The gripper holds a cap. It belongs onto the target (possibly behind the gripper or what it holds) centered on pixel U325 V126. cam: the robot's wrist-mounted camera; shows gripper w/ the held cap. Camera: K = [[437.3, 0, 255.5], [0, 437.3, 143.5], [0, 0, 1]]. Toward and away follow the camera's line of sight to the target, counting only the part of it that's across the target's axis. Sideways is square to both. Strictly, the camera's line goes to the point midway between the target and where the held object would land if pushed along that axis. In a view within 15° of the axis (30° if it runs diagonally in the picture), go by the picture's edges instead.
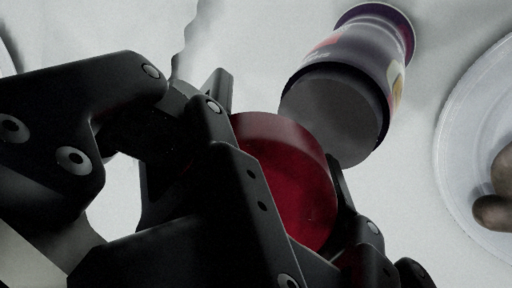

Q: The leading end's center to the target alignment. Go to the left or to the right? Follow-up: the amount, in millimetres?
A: 12.1 mm right
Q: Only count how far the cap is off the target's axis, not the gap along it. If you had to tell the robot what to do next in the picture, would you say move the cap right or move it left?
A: I'd say move it right.
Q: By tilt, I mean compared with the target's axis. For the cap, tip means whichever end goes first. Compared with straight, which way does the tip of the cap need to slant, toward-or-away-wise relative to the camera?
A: Toward the camera
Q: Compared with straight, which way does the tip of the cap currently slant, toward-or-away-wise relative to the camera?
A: Away from the camera
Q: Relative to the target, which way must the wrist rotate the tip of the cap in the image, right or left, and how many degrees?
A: Right, 19 degrees
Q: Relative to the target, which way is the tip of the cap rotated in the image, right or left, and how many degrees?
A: Left, 19 degrees
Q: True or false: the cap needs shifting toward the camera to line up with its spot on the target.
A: True
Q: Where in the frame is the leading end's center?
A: (253, 179)
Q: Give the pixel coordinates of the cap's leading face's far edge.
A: (227, 234)
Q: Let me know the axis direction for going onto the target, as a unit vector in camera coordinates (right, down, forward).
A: [0.38, -0.50, 0.78]
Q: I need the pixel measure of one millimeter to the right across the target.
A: 2.5
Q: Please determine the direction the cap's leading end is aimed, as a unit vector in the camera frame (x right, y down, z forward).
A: [-0.02, -0.46, 0.89]
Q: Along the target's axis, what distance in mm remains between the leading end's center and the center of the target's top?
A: 43.1 mm
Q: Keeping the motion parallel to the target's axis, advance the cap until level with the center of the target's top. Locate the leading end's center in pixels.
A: (294, 121)
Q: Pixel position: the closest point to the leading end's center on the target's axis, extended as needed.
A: (291, 187)
